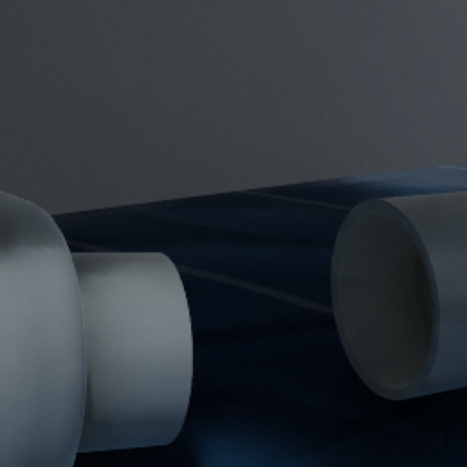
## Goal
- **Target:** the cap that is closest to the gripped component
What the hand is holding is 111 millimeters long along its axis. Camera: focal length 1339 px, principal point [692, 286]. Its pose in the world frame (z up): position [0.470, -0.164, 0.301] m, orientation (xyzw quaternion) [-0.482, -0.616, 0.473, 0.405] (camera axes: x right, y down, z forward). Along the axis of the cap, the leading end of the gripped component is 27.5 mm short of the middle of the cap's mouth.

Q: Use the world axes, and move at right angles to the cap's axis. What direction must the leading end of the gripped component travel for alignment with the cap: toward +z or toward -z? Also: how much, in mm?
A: +z, 2 mm
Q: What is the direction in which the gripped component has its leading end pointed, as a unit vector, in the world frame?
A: [-0.77, 0.63, -0.09]
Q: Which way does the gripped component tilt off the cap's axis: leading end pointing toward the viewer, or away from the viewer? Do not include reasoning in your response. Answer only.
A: toward
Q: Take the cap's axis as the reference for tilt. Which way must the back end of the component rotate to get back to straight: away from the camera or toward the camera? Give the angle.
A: Toward the camera, 4°
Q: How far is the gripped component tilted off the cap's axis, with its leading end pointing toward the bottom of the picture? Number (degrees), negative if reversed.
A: 6
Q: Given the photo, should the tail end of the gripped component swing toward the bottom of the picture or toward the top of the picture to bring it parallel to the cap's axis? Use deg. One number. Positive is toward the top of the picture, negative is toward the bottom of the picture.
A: -6
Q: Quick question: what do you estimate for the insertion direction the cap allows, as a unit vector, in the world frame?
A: [-0.83, 0.56, -0.01]
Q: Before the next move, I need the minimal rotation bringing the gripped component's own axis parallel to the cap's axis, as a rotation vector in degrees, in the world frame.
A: [3, 4, 6]
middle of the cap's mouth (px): [382, 300]
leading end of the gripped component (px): [159, 348]
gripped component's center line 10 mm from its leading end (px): [59, 353]
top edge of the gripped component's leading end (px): [155, 253]
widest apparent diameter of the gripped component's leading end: 192 px
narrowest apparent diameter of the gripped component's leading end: 62 px
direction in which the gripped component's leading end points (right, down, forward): [0.78, -0.02, 0.63]
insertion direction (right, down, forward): [0.71, -0.12, 0.69]
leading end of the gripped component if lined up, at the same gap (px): [157, 332]
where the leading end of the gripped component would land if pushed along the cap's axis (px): [384, 314]
